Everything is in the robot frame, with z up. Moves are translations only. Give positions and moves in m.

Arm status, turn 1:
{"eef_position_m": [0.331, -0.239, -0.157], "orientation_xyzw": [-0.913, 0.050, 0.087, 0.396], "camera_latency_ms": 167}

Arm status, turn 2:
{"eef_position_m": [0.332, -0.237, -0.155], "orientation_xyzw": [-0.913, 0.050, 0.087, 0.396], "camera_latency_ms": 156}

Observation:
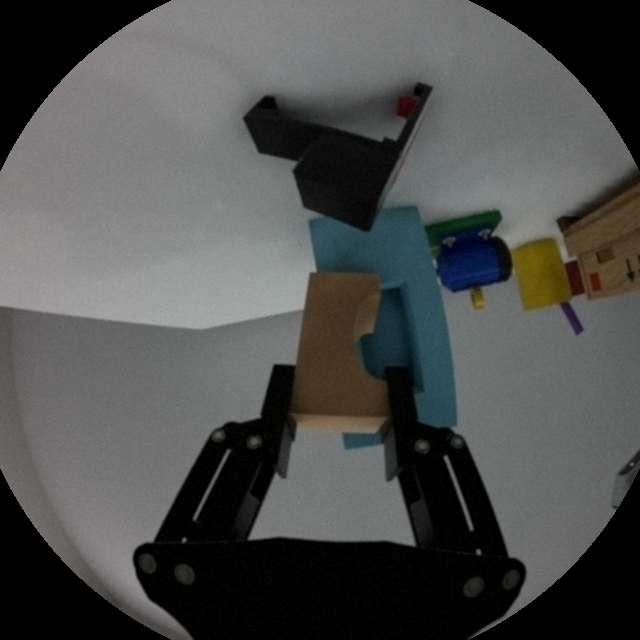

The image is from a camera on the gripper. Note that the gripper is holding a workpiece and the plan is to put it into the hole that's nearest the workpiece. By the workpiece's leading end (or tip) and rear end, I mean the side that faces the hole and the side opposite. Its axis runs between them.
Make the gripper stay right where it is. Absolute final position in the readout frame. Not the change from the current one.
[0.332, -0.237, -0.155]

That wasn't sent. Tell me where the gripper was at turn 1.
[0.331, -0.239, -0.157]
